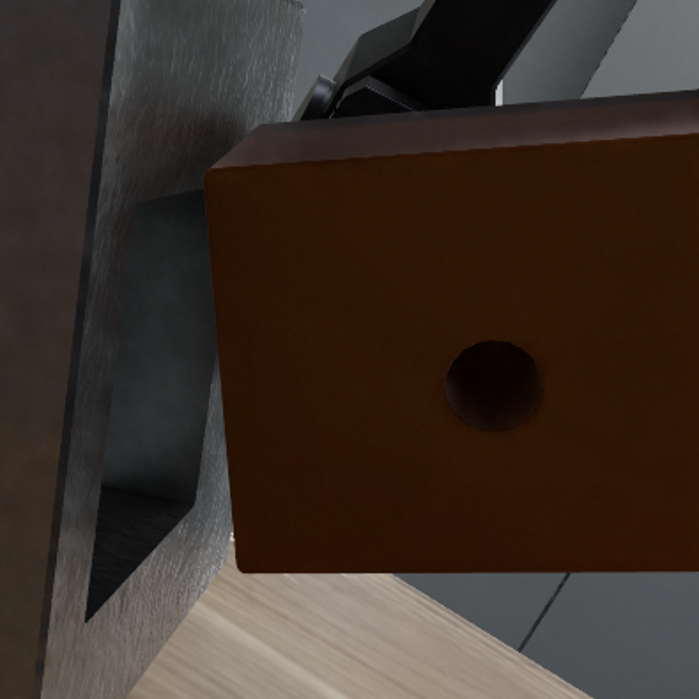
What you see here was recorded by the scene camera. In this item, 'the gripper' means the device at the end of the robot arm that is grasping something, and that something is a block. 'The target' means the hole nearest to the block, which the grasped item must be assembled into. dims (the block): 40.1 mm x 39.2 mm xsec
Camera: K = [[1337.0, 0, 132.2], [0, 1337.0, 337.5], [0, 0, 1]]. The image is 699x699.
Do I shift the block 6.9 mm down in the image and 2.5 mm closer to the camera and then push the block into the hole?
No. Swing the block's rear end 13 deg down in the image and 3 deg closer to the camera, pivoting on its leading end. Roll it 5 deg clockwise, as seen from its rear end. Then make that move, and slide it straight in.
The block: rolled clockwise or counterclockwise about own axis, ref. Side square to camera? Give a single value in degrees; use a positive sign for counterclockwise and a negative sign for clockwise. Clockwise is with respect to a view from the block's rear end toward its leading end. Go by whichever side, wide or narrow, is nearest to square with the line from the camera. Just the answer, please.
14
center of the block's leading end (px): (246,327)
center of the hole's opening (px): (170,379)
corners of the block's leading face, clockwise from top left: (201,170), (254,123), (278,440), (235,576)
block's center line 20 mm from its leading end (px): (437,318)
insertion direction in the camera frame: [-0.95, -0.17, 0.27]
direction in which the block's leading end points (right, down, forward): [-0.97, 0.04, 0.22]
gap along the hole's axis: 6.6 mm
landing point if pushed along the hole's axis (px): (187,317)
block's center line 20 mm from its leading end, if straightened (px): (434,360)
